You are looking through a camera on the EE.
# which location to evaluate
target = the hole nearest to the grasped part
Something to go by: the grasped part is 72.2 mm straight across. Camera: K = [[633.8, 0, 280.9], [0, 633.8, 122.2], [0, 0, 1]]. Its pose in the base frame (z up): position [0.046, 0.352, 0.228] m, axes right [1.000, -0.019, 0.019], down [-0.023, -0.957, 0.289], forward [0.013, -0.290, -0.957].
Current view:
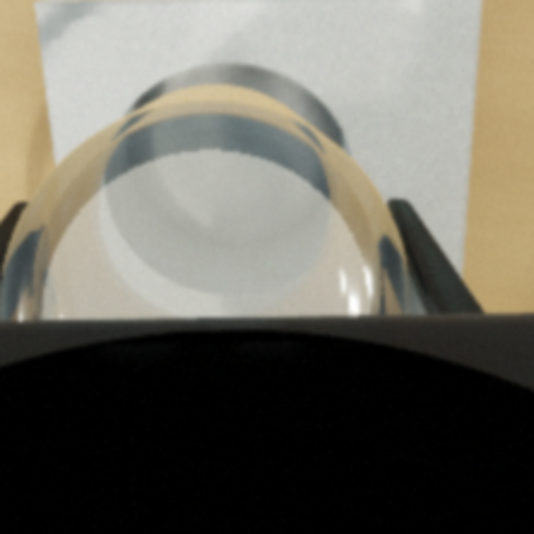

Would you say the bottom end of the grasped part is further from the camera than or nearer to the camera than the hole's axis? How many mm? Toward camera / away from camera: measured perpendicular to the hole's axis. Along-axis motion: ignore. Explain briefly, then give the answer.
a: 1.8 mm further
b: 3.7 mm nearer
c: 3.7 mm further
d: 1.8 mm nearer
Leading end at (216, 207), hole at (230, 185)
Gap along the axis ≈ 9.4 mm
Pushed straight in, it lands at (218, 195)
Its miss has a component of 11.2 px further from the camera
Scale that way ≈ 3.02 px/mm
Offset = 11.2 / 3.02 = 3.7 mm
Final answer: c
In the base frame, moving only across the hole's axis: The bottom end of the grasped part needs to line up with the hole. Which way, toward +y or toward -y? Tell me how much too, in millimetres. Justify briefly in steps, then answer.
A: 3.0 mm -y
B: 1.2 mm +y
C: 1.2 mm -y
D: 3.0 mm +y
Move to the right ≈ 3.0 mm, along [0.98, -0.20, 0.00]
Move further from the camera ≈ -3.7 mm, along [-0.20, -0.98, 0.00]
y: 3.0 × -0.2 + -3.7 × -0.98 = 3.0 mm
Final answer: D
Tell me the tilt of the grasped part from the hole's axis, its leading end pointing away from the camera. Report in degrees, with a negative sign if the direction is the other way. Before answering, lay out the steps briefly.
Leading end at (216, 207)
50 mm back along its center line: (213, 253)
If it were straight, that would be at (198, 304)
The difference has a component of 48.9 px nearer to the camera
At about 4.1 px/mm, that's 48.9 / 4.1 = 11.9 mm
Its back end leans asin(11.9 / 50) = 14° that way, so its leading end points further from the camera
Final answer: 14
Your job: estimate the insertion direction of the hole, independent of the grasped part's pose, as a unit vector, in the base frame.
[0.00, 0.00, -1.00]
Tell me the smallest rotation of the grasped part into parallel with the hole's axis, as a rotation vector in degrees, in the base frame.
[13, -4, 0]
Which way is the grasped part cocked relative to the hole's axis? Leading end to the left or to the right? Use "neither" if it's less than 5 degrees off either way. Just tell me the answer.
neither
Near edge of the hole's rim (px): (250, 64)
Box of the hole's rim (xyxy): [104, 62, 354, 295]
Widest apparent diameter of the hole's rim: 250 px
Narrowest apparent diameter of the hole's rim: 231 px
